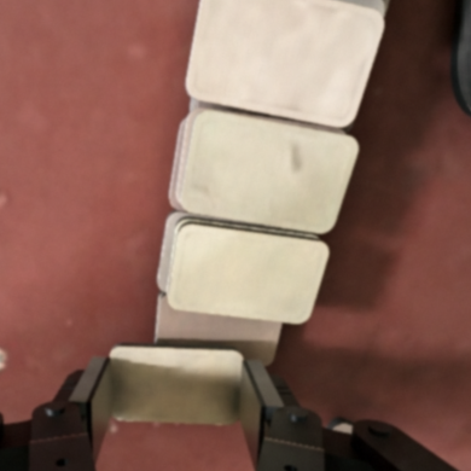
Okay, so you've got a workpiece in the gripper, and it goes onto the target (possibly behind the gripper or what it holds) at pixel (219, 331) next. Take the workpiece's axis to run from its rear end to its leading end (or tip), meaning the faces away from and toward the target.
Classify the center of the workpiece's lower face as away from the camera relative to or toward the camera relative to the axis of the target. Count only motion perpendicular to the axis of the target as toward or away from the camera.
away
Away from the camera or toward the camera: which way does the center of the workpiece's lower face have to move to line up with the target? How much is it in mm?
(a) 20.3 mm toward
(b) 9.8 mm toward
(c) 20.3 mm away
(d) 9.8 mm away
b
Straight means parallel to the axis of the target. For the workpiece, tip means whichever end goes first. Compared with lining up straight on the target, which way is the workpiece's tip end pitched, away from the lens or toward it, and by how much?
Away from the lens, 11.4°
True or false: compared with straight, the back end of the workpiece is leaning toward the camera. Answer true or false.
true
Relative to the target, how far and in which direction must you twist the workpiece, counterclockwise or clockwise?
Twist it 4.7° clockwise.
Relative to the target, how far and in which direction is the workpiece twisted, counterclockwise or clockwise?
It's twisted 4.7° counterclockwise.
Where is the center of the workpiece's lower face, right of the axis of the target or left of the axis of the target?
left
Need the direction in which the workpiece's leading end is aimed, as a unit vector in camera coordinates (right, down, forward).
[0.03, -0.19, 0.98]
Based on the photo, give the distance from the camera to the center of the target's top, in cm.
16.5 cm
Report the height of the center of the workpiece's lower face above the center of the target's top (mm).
12.4
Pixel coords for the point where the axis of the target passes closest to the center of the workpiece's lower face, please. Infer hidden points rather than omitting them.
(224, 348)
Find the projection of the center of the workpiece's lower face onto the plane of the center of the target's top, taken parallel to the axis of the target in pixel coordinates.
(173, 362)
